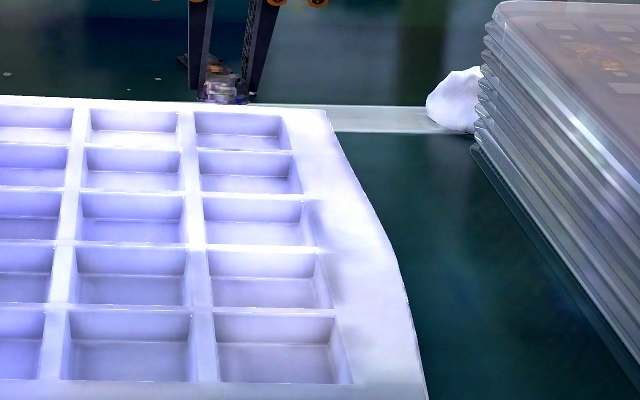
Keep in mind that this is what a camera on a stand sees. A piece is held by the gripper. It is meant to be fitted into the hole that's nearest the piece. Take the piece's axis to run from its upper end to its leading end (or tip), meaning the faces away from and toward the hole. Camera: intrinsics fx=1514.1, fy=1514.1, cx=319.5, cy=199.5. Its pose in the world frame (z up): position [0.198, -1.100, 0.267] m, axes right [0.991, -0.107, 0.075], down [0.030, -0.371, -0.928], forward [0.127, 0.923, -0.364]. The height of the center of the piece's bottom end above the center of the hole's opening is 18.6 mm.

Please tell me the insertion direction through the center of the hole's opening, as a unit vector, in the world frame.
[0.00, 0.00, -1.00]
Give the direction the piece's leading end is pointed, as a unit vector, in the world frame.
[-0.01, 0.02, -1.00]
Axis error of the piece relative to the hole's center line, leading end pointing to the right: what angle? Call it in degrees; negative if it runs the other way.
-0.8
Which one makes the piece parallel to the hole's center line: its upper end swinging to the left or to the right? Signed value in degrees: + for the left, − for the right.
+0.8
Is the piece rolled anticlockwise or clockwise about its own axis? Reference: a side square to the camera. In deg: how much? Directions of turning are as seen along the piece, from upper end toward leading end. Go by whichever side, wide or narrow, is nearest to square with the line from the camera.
Anticlockwise, 0.4°
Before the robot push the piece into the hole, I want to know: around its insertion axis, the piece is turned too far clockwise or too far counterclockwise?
Too far clockwise
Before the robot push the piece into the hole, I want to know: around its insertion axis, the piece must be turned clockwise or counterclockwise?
Counterclockwise
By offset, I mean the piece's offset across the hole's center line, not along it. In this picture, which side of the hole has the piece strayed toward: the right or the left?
It has strayed toward the left.
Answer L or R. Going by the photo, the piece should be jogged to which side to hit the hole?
R
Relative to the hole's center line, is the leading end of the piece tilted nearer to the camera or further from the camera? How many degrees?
Further, 1.4°
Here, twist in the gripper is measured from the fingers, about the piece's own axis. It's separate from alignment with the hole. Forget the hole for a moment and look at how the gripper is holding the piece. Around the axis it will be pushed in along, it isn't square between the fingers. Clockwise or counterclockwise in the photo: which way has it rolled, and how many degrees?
clockwise, 5.3 degrees
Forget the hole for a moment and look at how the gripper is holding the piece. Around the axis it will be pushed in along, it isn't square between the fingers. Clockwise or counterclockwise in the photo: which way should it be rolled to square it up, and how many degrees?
counterclockwise, 5.3 degrees
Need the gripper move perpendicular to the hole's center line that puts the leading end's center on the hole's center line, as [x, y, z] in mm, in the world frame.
[9.7, -5.3, 0.0]
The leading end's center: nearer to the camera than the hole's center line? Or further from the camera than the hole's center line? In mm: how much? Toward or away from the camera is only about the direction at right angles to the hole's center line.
Further, 4.6 mm
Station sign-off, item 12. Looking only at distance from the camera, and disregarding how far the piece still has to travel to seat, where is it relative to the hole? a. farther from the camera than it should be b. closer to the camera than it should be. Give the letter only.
a
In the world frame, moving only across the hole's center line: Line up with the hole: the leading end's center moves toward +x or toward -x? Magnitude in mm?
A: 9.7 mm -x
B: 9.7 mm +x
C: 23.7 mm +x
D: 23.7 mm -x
B
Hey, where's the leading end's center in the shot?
[223, 90]
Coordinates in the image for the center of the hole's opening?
[241, 129]
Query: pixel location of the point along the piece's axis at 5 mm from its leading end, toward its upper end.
[224, 81]
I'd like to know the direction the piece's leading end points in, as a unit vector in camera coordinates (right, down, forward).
[-0.09, 0.92, 0.39]
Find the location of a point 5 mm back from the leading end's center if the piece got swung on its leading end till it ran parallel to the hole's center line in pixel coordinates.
[224, 81]
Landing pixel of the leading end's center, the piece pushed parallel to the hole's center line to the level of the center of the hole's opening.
[221, 125]
